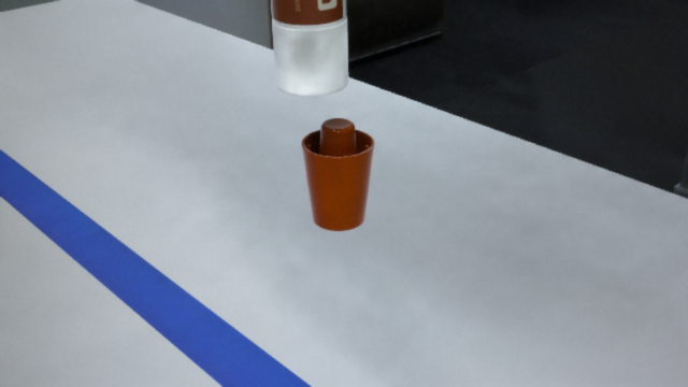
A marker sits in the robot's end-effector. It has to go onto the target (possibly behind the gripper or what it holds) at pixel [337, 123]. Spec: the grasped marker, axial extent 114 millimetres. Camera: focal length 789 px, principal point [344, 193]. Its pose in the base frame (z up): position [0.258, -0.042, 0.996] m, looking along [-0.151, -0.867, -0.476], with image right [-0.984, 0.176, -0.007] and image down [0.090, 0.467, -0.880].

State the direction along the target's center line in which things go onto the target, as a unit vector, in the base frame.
[0.00, 0.00, -1.00]

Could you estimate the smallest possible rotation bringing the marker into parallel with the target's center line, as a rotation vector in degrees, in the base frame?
[1, -1, 0]

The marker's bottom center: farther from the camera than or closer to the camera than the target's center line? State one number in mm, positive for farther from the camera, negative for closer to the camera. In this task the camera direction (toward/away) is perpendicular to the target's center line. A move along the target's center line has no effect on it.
-5.4

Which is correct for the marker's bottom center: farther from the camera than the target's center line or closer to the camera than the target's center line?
Closer

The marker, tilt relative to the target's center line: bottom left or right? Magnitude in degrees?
1 degree right

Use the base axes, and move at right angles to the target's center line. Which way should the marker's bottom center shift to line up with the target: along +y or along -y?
-y

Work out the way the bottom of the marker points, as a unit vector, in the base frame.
[-0.02, -0.02, -1.00]

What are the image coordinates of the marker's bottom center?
[312, 83]

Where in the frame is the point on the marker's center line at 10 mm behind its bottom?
[310, 43]

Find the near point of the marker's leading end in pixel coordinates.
[312, 97]

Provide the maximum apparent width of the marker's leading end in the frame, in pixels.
72

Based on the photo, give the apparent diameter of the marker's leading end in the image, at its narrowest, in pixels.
27

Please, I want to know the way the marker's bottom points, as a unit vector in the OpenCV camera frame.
[0.02, 0.87, 0.49]

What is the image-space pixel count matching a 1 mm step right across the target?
3.9

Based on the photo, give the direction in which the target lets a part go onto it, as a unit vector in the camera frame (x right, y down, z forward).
[0.01, 0.88, 0.48]

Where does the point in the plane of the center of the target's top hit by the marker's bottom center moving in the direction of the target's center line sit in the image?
[313, 132]
